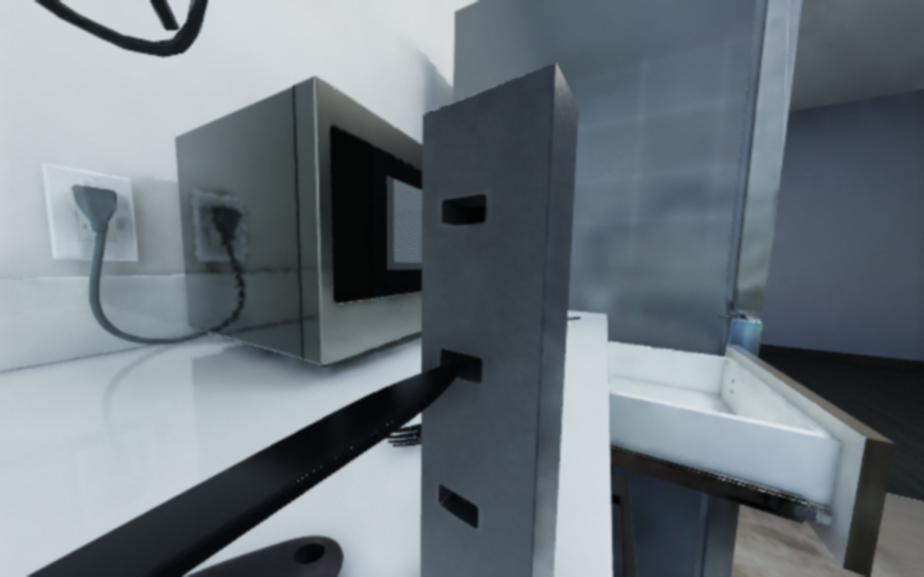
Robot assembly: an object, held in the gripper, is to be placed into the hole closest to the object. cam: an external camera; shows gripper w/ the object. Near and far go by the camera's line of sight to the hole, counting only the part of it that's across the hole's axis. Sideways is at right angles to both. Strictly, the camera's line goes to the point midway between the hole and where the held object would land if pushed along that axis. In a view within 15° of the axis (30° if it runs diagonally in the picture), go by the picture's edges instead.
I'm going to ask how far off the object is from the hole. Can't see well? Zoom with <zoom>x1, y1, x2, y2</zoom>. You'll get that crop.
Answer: <zoom>370, 300, 530, 460</zoom>
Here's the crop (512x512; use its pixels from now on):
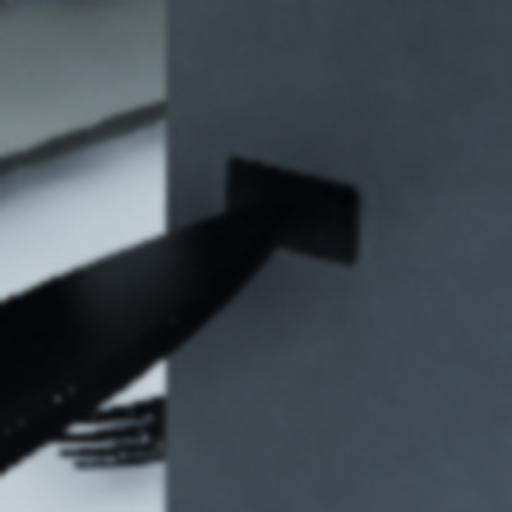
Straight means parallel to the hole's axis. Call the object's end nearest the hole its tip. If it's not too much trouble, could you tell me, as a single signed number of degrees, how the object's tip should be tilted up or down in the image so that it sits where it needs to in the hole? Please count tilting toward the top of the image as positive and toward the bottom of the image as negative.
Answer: -3°
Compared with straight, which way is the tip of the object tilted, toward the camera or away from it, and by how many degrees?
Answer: Away from the camera, 4°
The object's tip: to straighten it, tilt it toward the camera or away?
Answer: Toward, by 4°.
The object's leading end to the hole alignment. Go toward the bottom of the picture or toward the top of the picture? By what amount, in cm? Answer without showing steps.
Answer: Down, 0.02 cm
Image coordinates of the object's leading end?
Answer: (280, 212)
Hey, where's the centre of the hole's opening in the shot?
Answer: (289, 210)
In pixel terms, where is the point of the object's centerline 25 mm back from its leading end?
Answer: (91, 328)
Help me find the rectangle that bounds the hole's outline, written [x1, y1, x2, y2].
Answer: [226, 154, 359, 271]
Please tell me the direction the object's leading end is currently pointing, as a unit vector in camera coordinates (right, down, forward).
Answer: [0.50, -0.07, 0.86]
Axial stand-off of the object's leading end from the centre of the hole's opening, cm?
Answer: 0.17 cm
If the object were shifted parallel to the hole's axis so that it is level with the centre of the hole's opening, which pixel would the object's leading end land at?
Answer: (290, 207)
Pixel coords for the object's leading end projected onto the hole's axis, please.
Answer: (278, 215)
